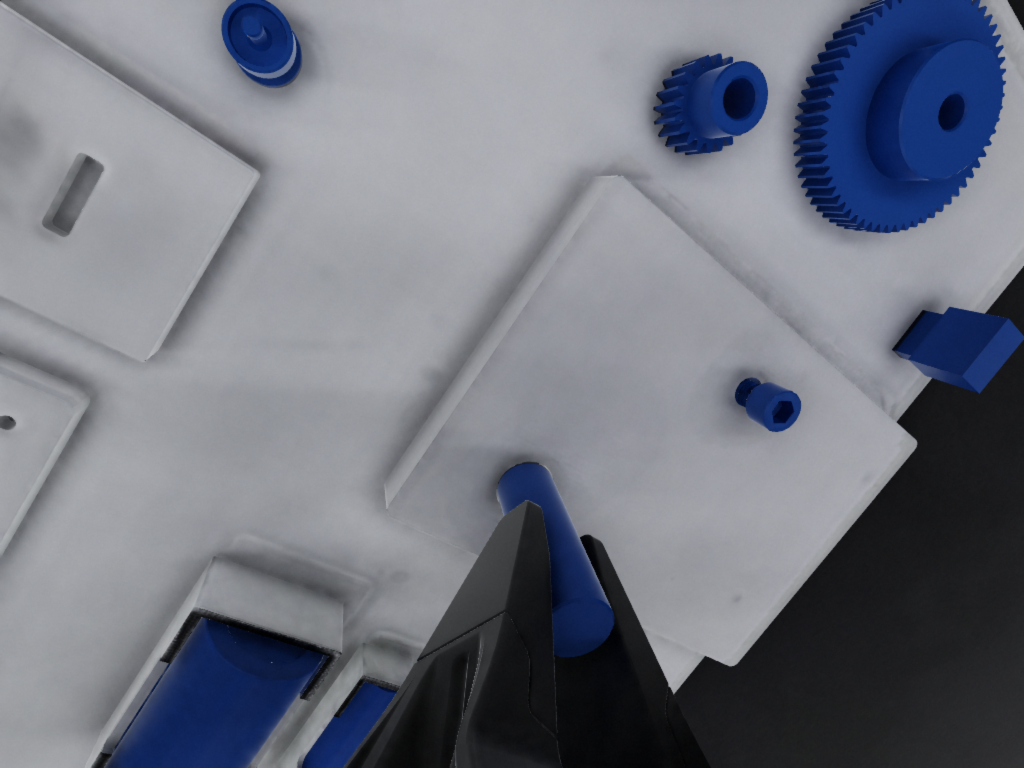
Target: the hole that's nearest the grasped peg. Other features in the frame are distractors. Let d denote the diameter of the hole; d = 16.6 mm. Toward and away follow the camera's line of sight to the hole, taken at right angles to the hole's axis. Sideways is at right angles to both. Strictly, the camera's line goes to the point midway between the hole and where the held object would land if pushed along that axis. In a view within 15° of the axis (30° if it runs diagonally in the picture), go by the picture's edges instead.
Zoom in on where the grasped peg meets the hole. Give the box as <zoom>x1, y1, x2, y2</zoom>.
<zoom>350, 420, 660, 730</zoom>
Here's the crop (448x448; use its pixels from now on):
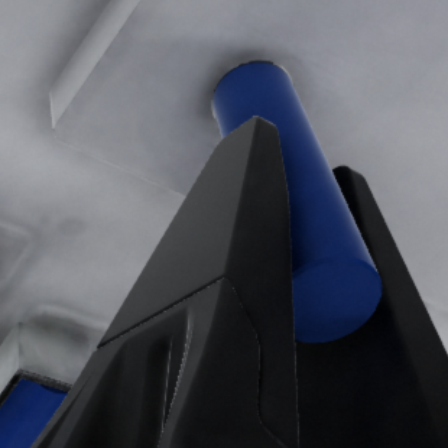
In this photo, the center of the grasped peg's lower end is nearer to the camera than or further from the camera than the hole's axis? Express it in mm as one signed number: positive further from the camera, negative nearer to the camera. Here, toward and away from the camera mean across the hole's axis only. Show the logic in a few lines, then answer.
Leading end at (252, 95), hole at (254, 99)
Gap along the axis ≈ 3.3 mm
Pushed straight in, it lands at (248, 87)
Its miss has a component of 13.9 px nearer to the camera
Scale that way ≈ 4.32 px/mm
Offset = 13.9 / 4.32 = 3.2 mm
=> -3.2
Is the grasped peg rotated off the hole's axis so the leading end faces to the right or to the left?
Right
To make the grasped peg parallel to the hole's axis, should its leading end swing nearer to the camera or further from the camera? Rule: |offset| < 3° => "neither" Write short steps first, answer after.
Leading end at (252, 95)
30 mm back along its center line: (292, 204)
If it were straight, that would be at (307, 191)
The difference has a component of 4.8 px further from the camera
At about 5.02 px/mm, that's 4.8 / 5.02 = 1.0 mm
Its rear end leans asin(1.0 / 30) = 2° that way, so its leading end points nearer to the camera
=> neither
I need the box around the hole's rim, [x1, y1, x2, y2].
[212, 61, 294, 136]
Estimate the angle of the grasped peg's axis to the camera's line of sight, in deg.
36°
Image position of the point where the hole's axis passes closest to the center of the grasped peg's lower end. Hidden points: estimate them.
(258, 108)
